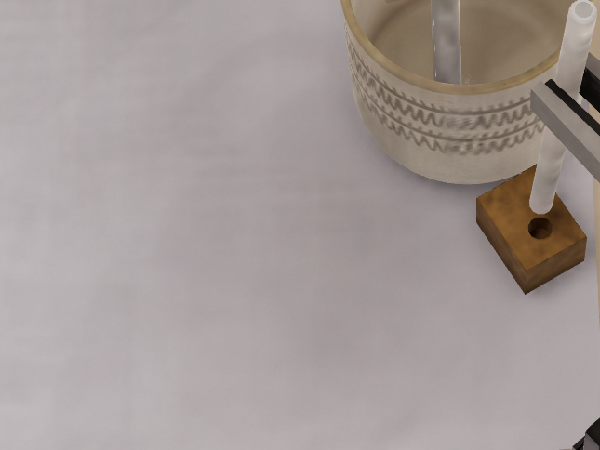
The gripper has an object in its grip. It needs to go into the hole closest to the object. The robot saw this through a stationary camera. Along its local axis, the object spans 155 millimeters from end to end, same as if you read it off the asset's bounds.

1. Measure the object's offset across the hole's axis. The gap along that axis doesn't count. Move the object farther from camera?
No

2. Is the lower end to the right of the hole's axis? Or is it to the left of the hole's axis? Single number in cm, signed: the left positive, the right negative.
0.0

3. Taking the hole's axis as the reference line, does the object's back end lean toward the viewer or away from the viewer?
toward

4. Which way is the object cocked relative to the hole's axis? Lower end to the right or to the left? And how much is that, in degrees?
left, 3°

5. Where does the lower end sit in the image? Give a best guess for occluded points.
(540, 205)

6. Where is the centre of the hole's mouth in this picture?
(540, 228)

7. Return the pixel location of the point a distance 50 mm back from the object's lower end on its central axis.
(552, 150)

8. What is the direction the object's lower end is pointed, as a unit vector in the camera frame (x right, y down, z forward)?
[0.03, 0.34, 0.94]

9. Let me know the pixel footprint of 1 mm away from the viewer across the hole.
2.6

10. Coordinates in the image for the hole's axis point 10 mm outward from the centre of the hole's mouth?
(541, 217)

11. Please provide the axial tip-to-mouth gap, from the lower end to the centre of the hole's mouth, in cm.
1.4 cm

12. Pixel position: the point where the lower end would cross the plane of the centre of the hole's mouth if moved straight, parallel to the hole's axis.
(539, 221)
